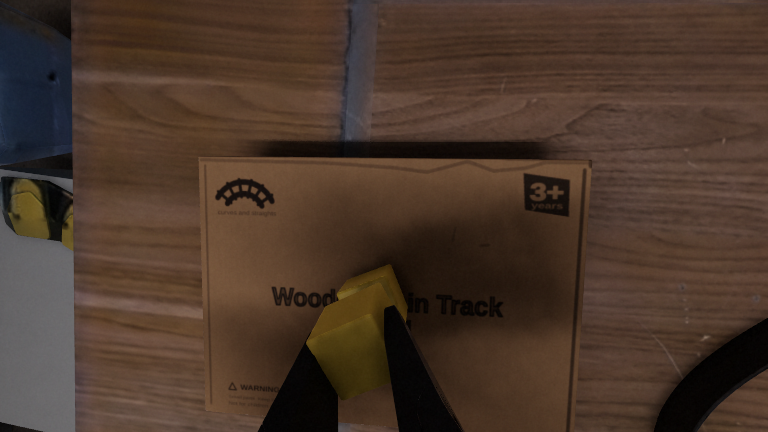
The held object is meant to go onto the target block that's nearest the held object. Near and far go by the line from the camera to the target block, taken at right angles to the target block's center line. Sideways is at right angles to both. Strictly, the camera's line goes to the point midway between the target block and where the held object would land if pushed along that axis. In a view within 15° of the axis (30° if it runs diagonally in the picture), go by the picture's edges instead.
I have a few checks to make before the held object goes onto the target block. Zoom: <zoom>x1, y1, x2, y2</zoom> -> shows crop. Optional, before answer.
<zoom>310, 190, 510, 390</zoom>
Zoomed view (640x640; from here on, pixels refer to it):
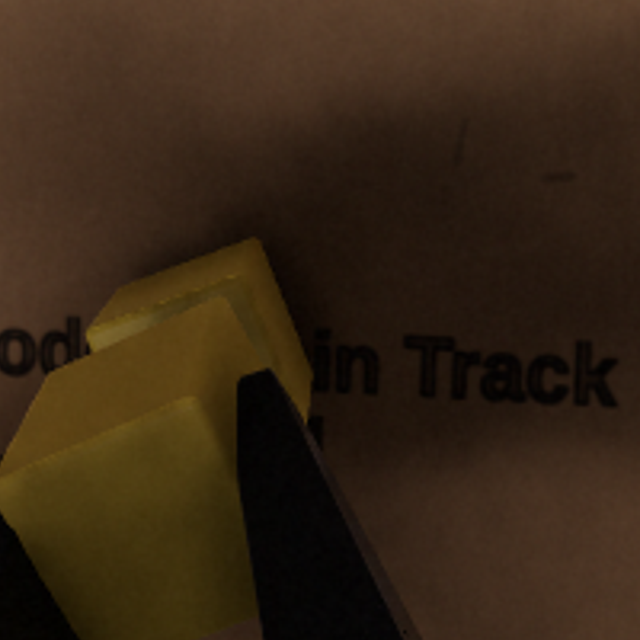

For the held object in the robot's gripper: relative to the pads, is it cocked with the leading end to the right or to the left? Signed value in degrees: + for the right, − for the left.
+0.1

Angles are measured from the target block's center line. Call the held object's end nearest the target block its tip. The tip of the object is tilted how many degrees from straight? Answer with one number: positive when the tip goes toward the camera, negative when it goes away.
+8.6°

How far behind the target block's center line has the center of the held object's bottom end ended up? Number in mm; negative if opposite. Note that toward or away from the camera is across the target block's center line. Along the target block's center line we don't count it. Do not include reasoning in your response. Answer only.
-4.2

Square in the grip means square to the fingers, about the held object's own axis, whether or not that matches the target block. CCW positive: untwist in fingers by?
-6.0°

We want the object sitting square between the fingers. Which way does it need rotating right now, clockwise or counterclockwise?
It needs rotating clockwise, by 6.0°.

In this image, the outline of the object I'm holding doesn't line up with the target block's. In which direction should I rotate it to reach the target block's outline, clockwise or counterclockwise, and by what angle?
Clockwise, 5.5°.

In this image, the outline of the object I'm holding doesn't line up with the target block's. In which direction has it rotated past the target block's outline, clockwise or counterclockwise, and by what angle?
Counterclockwise, 5.5°.

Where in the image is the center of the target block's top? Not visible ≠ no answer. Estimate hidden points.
(194, 383)

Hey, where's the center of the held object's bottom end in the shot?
(182, 416)

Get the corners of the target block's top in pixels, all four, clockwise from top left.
(80, 331), (243, 271), (309, 436), (145, 492)

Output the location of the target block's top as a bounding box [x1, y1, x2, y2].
[80, 271, 309, 492]

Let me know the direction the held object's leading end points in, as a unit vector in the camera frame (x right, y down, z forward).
[0.11, -0.24, 0.96]

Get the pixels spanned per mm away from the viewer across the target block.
6.7

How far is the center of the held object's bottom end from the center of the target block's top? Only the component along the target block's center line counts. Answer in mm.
22.7 mm

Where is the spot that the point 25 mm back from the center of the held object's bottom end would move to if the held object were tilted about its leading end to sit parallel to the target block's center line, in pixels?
(146, 507)

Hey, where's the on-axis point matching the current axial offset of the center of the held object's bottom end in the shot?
(168, 445)

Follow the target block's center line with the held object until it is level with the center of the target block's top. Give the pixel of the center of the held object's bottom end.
(206, 357)
